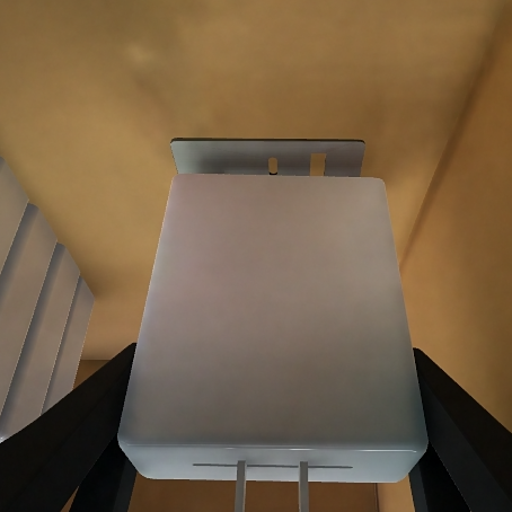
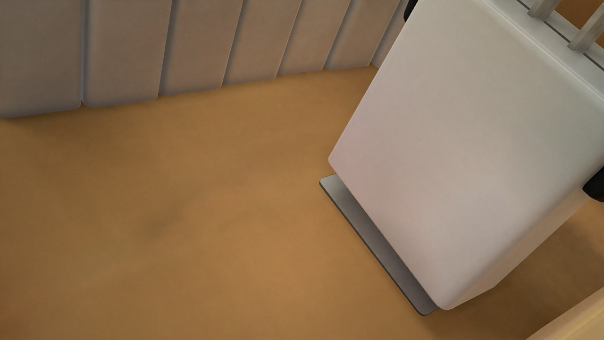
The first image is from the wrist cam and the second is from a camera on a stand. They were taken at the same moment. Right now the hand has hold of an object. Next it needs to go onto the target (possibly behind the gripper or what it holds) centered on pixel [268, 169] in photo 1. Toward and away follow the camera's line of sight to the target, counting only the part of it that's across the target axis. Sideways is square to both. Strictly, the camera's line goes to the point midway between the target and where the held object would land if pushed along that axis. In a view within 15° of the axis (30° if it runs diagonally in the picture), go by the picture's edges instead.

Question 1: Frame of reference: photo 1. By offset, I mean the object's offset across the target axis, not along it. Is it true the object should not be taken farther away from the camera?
Yes
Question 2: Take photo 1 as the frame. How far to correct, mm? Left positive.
2.9 mm
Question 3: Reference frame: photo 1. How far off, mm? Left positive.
-2.9 mm
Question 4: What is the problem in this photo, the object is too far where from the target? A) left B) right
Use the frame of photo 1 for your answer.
B
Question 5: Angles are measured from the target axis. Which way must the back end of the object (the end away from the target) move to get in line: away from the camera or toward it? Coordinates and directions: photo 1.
Away from the camera
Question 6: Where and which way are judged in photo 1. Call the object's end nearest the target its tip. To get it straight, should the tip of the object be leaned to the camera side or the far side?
Lean it 5.1° to the camera side.
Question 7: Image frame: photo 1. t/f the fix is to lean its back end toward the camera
false
